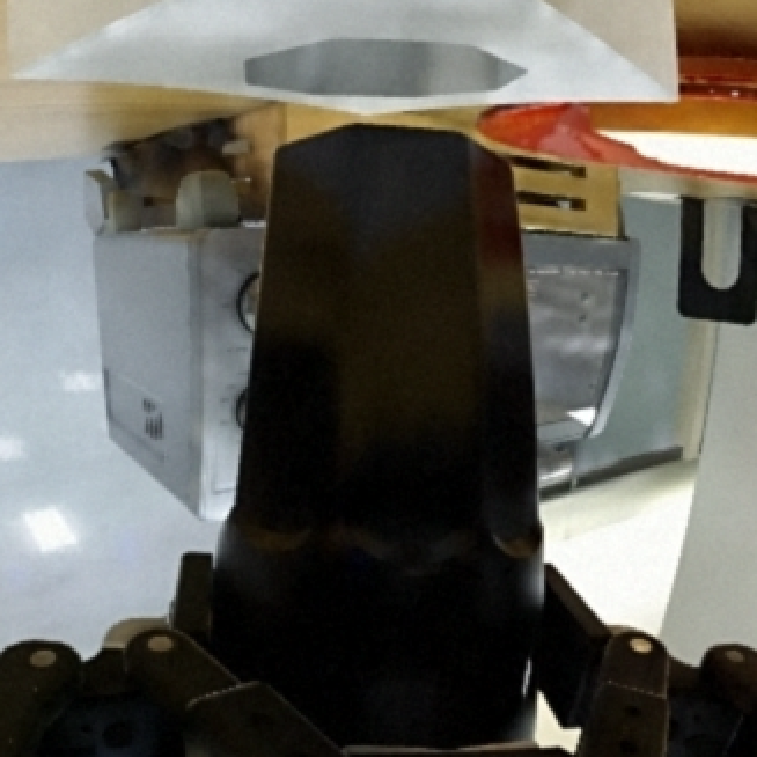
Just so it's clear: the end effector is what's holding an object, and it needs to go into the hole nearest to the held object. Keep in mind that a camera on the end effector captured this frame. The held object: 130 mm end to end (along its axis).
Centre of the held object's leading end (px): [388, 167]
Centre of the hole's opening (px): [380, 73]
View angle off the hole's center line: 78 degrees
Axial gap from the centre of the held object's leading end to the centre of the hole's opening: 19.6 mm
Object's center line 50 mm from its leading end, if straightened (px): [388, 388]
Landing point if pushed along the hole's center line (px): [386, 81]
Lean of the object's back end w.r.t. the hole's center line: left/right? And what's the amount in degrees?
0 degrees
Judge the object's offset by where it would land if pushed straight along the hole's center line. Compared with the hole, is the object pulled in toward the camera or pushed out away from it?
Pushed out
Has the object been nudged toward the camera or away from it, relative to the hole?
Away from it
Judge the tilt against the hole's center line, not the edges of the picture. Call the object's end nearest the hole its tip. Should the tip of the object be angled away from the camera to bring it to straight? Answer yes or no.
no
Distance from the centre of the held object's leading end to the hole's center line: 9.6 mm
